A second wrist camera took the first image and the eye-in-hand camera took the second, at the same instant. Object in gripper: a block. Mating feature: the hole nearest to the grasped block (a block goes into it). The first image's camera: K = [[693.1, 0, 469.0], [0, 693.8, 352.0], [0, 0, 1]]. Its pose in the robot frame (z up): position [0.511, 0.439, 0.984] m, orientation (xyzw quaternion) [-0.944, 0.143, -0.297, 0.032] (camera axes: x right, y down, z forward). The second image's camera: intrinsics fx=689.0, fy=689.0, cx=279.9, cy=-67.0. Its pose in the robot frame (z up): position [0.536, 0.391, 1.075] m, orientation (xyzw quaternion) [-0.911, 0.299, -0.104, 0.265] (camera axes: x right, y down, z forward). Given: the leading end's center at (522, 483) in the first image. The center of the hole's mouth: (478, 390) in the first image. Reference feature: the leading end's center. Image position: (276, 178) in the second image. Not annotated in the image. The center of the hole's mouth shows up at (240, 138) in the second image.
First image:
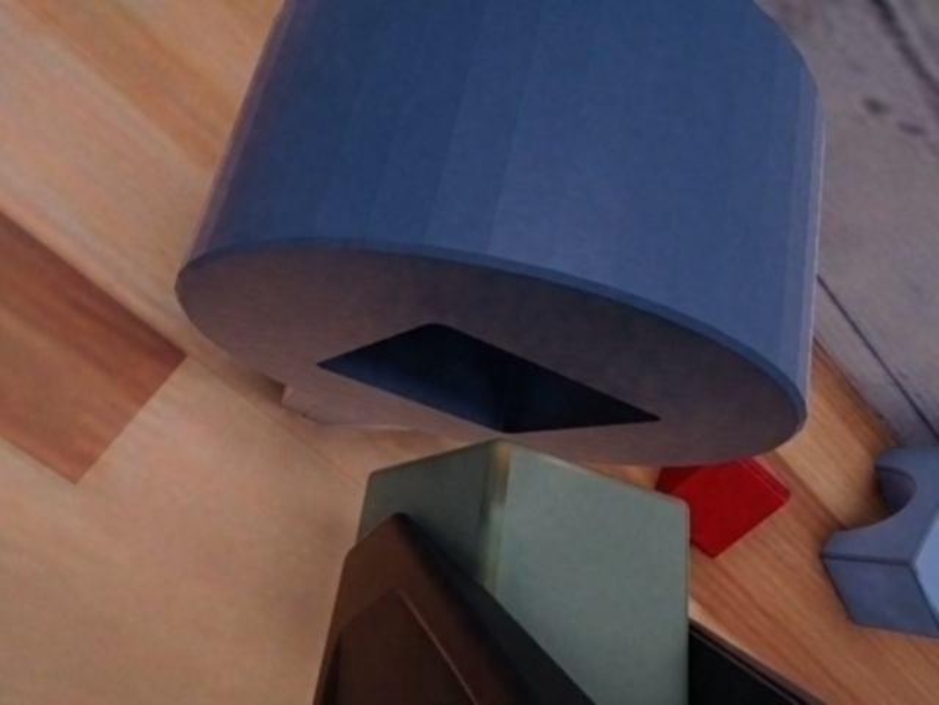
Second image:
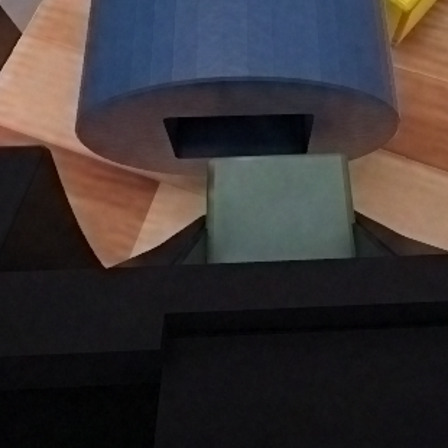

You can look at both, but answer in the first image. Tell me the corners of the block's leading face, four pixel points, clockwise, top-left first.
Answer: (366, 467), (497, 431), (694, 500), (538, 517)
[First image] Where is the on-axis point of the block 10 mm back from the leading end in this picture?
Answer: (513, 564)
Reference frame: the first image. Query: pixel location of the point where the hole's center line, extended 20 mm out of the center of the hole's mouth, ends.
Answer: (444, 549)
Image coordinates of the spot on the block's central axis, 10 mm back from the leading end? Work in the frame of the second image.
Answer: (277, 223)
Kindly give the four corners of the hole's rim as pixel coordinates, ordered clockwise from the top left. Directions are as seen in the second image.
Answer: (160, 117), (315, 113), (306, 155), (176, 158)
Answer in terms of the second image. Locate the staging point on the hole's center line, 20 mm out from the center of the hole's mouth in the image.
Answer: (240, 228)
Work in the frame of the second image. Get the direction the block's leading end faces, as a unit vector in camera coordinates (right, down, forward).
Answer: [-0.04, -0.77, 0.64]
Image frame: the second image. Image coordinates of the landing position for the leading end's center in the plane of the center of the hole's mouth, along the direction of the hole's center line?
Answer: (274, 134)
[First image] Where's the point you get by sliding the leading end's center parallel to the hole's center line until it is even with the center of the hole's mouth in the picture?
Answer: (536, 408)
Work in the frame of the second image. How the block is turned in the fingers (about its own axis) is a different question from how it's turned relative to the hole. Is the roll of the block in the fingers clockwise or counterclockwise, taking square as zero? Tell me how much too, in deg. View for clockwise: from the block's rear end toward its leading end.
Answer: 1 degree clockwise
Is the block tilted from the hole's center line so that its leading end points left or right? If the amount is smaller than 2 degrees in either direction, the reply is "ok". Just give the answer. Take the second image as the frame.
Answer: ok
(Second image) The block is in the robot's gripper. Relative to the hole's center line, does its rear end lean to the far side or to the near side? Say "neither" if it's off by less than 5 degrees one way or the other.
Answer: near side
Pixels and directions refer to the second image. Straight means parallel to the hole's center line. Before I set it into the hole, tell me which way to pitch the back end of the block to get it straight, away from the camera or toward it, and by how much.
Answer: Away from the camera by 7°
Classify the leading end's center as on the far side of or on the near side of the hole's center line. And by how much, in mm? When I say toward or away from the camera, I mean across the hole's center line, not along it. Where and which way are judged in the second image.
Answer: 2 mm to the near side
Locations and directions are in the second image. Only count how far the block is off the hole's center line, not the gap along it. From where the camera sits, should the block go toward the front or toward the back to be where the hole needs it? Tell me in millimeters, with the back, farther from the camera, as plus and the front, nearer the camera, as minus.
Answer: +2 mm
